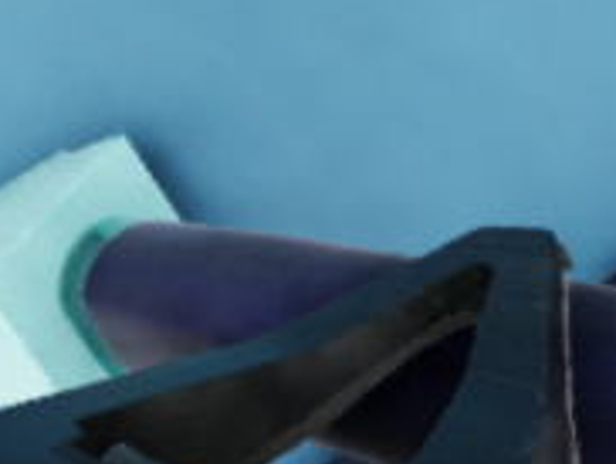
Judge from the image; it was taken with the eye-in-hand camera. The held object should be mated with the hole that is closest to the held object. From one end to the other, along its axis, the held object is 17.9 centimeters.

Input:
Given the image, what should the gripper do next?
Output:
Tilt the held object's tail end 15° toward the top of the picture and 9° away from the viewer, pivoting on its leading end. Then slide it straight in.

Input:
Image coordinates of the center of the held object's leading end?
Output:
[143, 295]

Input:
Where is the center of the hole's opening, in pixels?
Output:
[126, 299]

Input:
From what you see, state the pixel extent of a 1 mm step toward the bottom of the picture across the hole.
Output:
4.5

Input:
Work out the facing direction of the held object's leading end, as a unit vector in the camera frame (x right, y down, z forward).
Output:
[-0.59, 0.01, 0.81]

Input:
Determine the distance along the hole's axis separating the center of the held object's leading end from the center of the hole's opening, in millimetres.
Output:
5.8 mm

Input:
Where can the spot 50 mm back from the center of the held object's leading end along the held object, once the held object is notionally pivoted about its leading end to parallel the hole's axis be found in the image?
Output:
[330, 259]

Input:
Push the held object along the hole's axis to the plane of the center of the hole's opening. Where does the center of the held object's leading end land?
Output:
[126, 299]
